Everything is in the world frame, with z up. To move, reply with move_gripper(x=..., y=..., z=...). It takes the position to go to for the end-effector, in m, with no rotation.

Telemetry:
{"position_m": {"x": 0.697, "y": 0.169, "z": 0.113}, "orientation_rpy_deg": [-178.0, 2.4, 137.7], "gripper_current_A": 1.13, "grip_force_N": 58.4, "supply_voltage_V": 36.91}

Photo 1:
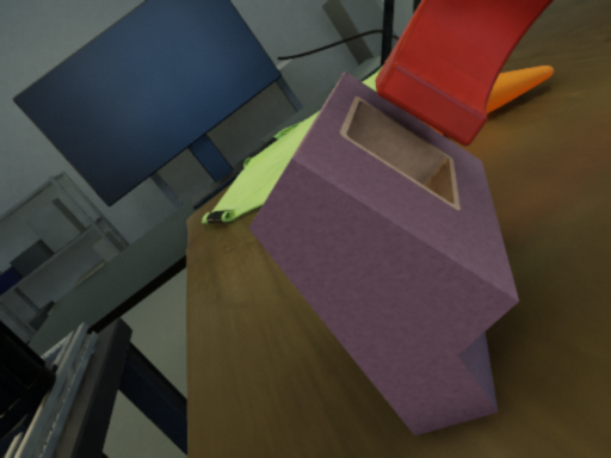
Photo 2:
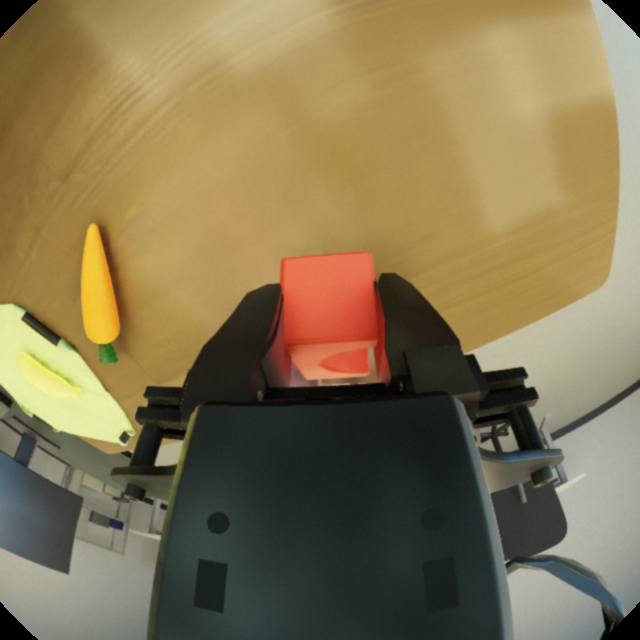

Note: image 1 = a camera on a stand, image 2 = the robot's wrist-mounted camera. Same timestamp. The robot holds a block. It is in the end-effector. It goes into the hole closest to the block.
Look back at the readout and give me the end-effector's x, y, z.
{"x": 0.697, "y": 0.169, "z": 0.113}

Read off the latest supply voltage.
36.91 V
